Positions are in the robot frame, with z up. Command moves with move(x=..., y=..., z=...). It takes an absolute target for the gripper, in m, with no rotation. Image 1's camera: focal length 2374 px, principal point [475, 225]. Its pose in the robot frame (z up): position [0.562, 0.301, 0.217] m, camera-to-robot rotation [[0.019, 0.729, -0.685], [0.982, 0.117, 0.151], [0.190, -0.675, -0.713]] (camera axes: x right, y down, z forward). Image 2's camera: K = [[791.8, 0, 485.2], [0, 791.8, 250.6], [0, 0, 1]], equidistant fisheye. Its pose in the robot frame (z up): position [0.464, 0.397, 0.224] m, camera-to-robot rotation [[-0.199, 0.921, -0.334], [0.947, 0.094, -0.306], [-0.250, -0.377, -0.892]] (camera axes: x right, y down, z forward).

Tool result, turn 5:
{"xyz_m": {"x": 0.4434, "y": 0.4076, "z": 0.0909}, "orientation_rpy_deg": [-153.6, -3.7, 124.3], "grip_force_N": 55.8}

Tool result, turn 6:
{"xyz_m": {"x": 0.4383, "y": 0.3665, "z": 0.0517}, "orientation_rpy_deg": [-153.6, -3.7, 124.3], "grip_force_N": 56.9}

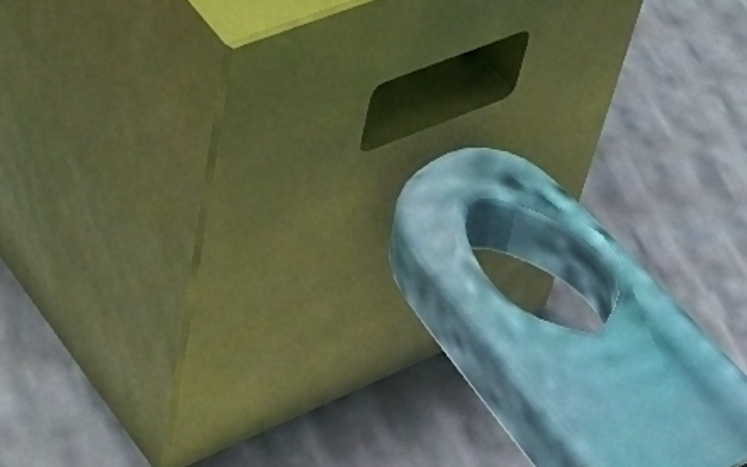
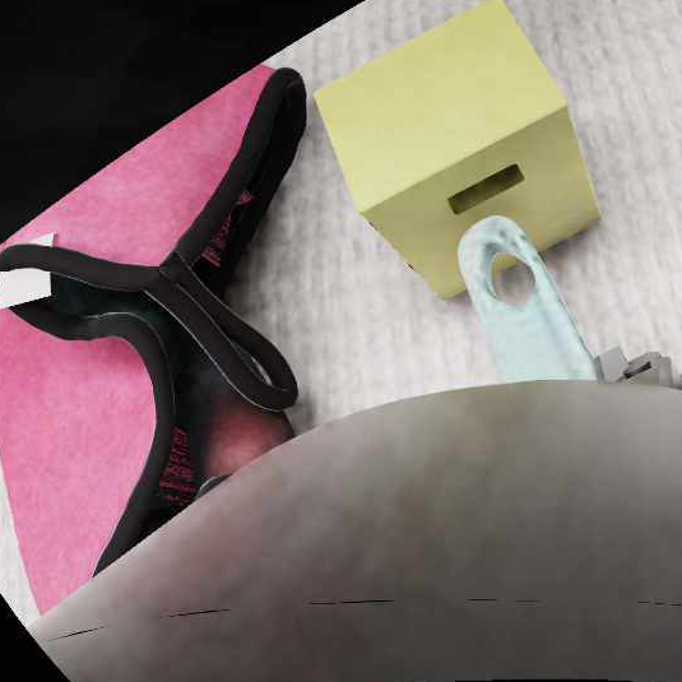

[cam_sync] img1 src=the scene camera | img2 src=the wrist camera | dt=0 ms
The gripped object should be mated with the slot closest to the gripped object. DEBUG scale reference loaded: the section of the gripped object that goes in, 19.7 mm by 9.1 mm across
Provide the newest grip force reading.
56.9 N
